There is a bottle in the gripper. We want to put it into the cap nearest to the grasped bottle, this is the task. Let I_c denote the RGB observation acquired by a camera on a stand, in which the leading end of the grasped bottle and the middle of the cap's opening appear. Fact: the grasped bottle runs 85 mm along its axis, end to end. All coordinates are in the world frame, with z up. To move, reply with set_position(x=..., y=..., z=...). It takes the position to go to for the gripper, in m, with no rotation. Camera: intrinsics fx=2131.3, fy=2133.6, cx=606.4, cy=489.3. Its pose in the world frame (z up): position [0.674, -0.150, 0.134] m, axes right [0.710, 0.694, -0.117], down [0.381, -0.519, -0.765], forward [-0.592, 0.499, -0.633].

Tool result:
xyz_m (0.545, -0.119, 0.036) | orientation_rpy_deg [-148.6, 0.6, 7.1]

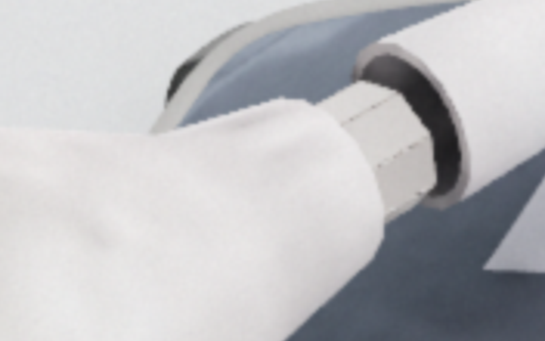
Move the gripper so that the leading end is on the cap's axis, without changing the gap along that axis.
set_position(x=0.547, y=-0.119, z=0.038)

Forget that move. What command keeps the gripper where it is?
set_position(x=0.545, y=-0.119, z=0.036)
